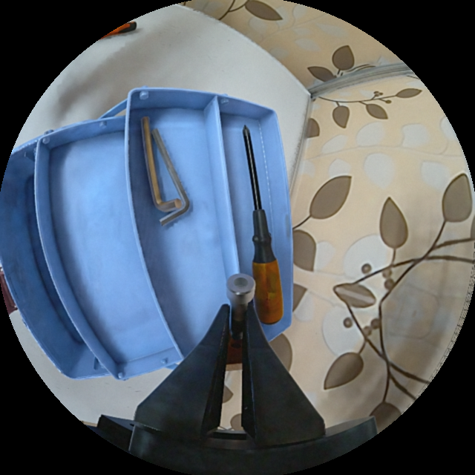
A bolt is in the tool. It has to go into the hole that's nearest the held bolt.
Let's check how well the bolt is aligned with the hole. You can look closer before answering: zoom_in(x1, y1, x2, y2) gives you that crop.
zoom_in(190, 280, 290, 380)
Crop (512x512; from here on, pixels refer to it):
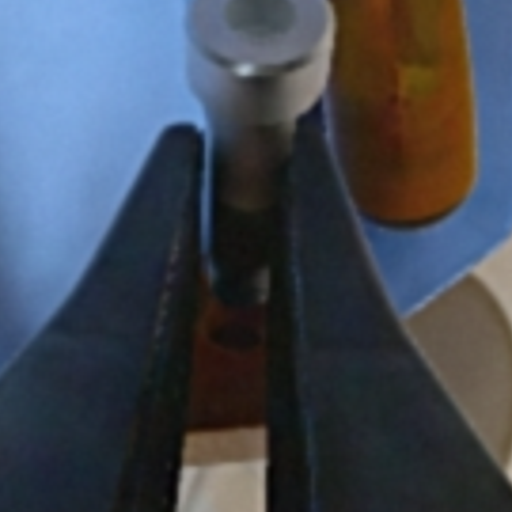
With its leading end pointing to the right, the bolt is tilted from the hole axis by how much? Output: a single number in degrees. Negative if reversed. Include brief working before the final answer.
Leading end at (240, 283)
50 mm back along its center line: (257, 56)
If it were straight, that would be at (259, 67)
The difference has a component of 3.4 px to the left
At about 10.61 px/mm, that's 3.4 / 10.61 = 0.3 mm
Its rear end leans asin(0.3 / 50) = 0° that way
=> 0
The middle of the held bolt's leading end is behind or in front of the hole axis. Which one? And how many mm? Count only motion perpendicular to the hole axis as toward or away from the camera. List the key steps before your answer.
Leading end at (240, 283), hole at (236, 320)
Gap along the axis ≈ 10.2 mm
Pushed straight in, it lands at (238, 309)
Its miss has a component of 11.1 px away from the viewer
Scale that way ≈ 5.93 px/mm
Offset = 11.1 / 5.93 = 1.9 mm
=> behind, 1.9 mm
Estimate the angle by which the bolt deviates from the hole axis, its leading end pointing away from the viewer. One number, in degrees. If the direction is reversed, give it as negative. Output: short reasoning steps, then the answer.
Leading end at (240, 283)
50 mm back along its center line: (257, 56)
If it were straight, that would be at (259, 67)
The difference has a component of 11.8 px away from the viewer
At about 8.1 px/mm, that's 11.8 / 8.1 = 1.5 mm
Its rear end leans asin(1.5 / 50) = 2° that way, so its leading end points toward the viewer
=> -2
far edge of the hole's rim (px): (239, 291)
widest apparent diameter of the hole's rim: 69 px
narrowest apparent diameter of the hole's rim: 60 px
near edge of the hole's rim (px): (233, 351)
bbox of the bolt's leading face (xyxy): [209, 257, 272, 310]
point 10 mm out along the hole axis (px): (239, 295)
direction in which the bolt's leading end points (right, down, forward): [-0.03, 0.86, 0.51]
